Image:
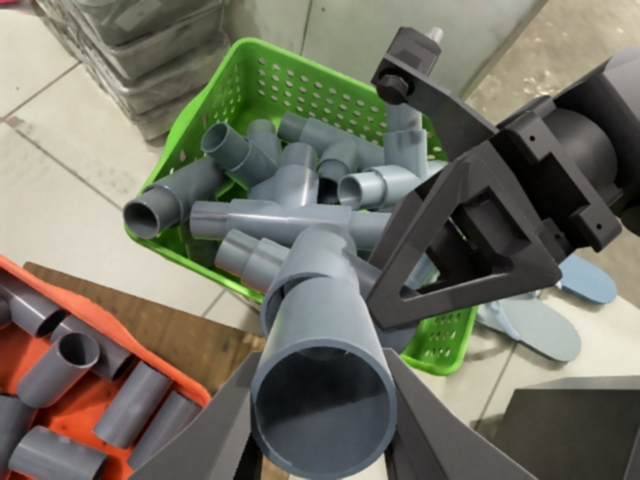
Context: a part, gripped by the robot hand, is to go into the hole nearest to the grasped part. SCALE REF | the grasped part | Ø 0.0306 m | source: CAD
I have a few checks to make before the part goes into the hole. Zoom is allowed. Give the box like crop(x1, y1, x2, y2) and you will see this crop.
crop(160, 160, 470, 470)
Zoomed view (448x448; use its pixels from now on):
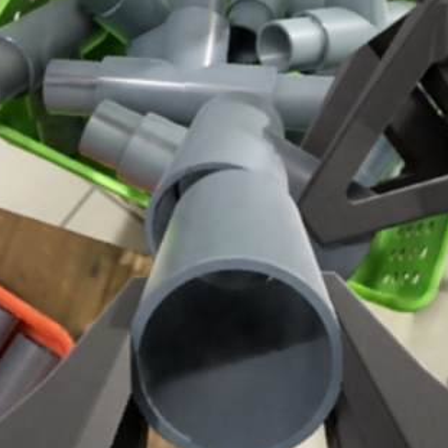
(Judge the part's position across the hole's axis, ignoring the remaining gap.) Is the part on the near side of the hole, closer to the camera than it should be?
Yes
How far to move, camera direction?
6.6 mm away from the camera.
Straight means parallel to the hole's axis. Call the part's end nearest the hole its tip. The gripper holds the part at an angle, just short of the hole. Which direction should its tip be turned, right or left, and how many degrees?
Right, 2 degrees
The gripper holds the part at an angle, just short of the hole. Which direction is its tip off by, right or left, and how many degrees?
Left, 2 degrees
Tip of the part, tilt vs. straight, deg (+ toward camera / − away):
-7°
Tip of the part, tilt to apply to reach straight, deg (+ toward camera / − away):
7°
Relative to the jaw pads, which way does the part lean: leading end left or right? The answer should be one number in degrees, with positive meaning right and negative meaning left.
1
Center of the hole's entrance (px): (216, 230)
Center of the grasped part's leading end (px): (236, 234)
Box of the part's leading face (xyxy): [169, 169, 302, 297]
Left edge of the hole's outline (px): (153, 219)
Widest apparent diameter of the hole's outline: 128 px
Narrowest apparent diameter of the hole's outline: 118 px
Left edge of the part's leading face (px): (170, 222)
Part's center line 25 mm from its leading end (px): (235, 275)
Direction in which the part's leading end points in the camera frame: [0.01, -0.12, 0.99]
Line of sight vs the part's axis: 18 degrees
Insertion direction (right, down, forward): [0.07, -0.23, 0.97]
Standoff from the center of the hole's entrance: 1.43 cm
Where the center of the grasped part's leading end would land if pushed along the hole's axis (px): (239, 210)
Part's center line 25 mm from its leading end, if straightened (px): (228, 288)
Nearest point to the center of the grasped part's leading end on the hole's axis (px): (211, 256)
